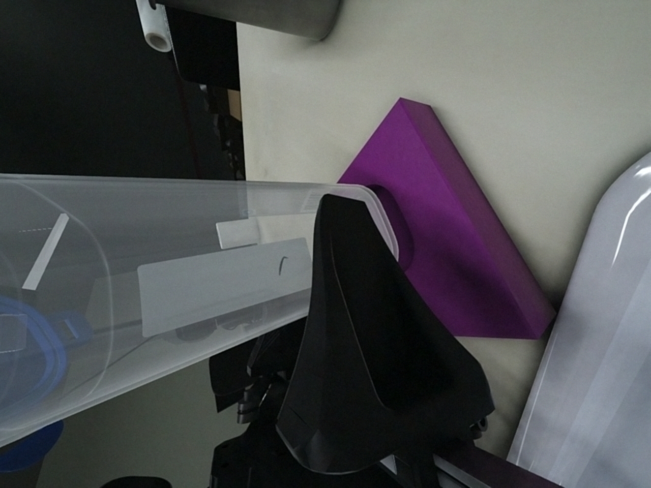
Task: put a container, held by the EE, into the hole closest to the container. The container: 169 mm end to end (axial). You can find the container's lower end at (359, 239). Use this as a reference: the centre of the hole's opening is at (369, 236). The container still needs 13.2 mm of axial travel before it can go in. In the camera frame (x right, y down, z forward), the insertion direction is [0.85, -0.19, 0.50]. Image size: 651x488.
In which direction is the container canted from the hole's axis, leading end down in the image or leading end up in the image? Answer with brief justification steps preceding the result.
Leading end at (359, 239)
50 mm back along its center line: (284, 253)
If it were straight, that would be at (285, 256)
The difference has a component of 3.1 px up in the image
At about 1.93 px/mm, that's 3.1 / 1.93 = 1.6 mm
Its rear end leans asin(1.6 / 50) = 2° that way, so its leading end points down in the image
So: down

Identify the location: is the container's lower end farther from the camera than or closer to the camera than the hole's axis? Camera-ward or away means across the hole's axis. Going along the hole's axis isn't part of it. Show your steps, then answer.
Leading end at (359, 239), hole at (369, 236)
Gap along the axis ≈ 13.2 mm
Pushed straight in, it lands at (373, 235)
Its miss has a component of 4.3 px closer to the camera
Scale that way ≈ 1.02 px/mm
Offset = 4.3 / 1.02 = 4.2 mm
So: closer
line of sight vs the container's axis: 51°
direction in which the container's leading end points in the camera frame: [0.86, -0.16, 0.49]
